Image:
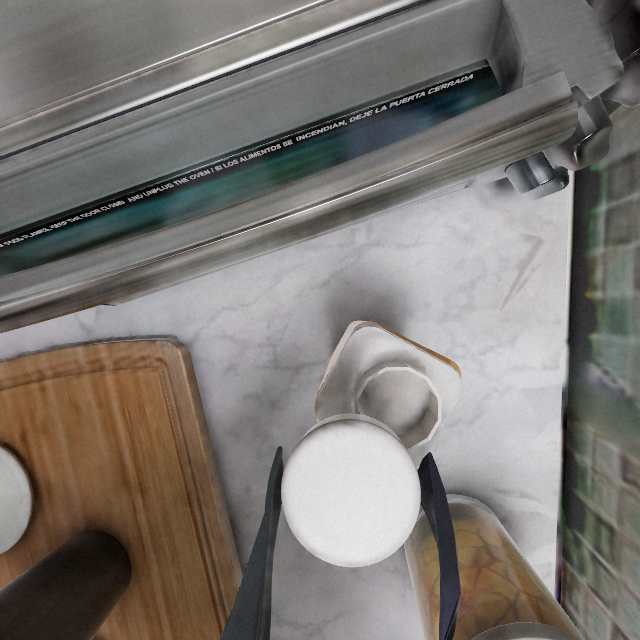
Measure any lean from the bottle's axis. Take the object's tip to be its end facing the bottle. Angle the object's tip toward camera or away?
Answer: toward

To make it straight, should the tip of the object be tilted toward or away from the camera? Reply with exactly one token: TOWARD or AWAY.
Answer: TOWARD

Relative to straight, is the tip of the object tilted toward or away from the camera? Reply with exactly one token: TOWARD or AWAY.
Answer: AWAY

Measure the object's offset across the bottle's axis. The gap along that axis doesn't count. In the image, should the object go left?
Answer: No

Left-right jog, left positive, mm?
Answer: -23.1 mm

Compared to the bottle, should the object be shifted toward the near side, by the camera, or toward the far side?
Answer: Toward the near side, 9.9 mm.
